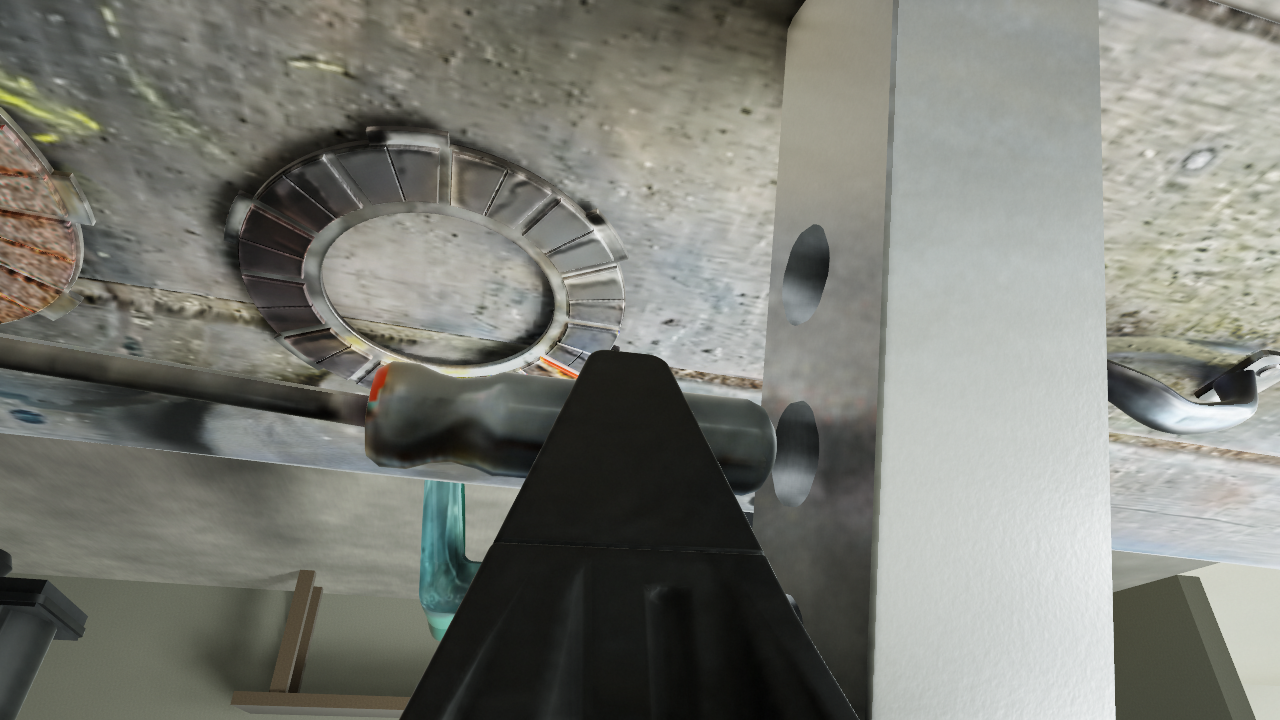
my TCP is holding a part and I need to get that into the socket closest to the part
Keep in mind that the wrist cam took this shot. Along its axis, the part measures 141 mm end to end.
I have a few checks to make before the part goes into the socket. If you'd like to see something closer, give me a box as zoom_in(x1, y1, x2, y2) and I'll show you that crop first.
zoom_in(380, 190, 910, 720)
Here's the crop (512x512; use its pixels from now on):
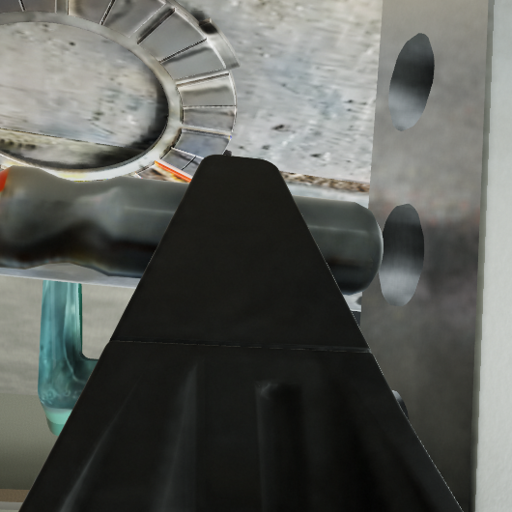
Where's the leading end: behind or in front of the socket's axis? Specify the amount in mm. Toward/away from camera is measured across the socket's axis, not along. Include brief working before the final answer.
Leading end at (372,252), socket at (399,254)
Gap along the axis ≈ 2.7 mm
Pushed straight in, it lands at (388,254)
Its miss has a component of 10.8 px away from the viewer
Scale that way ≈ 2.84 px/mm
Offset = 10.8 / 2.84 = 3.8 mm
=> behind, 3.8 mm
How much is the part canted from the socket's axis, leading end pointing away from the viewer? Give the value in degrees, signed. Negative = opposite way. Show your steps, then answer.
If it were straight, the part would be seen about 66° from end-on
It's seen about 68° from end-on
Its back end leans 68 - 66 = 2° away from the viewer, so its leading end points toward the viewer
=> -2
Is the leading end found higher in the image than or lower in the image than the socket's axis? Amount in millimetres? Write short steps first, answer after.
Leading end at (372,252), socket at (399,254)
Gap along the axis ≈ 2.7 mm
Pushed straight in, it lands at (388,254)
Its miss has a component of 1.4 px toward the bottom of the picture
Scale that way ≈ 6.47 px/mm
Offset = 1.4 / 6.47 = 0.2 mm
=> lower, 0.2 mm
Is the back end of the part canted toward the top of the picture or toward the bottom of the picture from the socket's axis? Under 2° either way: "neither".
neither
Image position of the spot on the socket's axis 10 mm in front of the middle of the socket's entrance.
(338,246)
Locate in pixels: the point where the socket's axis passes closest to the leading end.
(382,252)
